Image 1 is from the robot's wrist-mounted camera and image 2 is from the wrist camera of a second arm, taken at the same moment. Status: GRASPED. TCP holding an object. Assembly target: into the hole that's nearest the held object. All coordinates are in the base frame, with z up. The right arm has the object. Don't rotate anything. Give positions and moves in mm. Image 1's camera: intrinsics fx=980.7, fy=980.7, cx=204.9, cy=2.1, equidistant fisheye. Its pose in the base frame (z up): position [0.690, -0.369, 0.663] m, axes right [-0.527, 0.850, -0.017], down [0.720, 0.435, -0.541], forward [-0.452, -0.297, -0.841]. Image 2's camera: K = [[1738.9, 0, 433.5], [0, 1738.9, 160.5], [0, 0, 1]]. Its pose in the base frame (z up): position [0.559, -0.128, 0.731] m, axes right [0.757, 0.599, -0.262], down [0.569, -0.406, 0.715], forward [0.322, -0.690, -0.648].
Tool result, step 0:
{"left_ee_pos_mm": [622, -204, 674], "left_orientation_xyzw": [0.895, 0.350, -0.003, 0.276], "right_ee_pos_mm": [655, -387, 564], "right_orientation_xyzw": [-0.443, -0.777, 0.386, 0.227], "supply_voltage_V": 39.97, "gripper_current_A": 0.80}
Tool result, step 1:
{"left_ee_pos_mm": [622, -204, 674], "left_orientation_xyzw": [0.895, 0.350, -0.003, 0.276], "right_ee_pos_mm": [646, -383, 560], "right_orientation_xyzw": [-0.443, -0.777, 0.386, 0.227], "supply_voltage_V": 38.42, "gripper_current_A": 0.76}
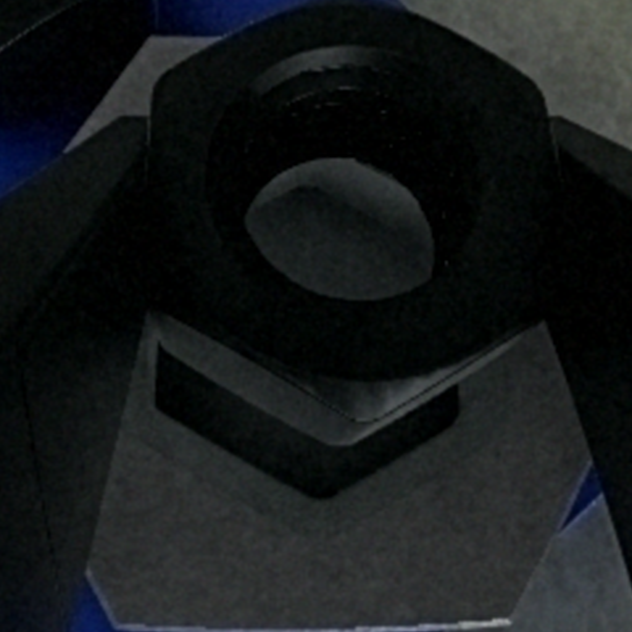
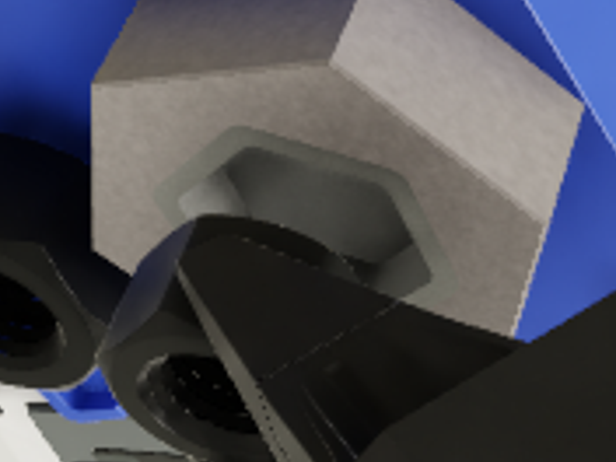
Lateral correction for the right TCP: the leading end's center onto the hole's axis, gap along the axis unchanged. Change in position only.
[3, 1, 0]
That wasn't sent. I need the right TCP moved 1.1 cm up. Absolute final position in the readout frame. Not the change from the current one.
[646, -383, 571]
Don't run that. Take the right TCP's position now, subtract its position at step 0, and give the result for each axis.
[-9, 4, -4]
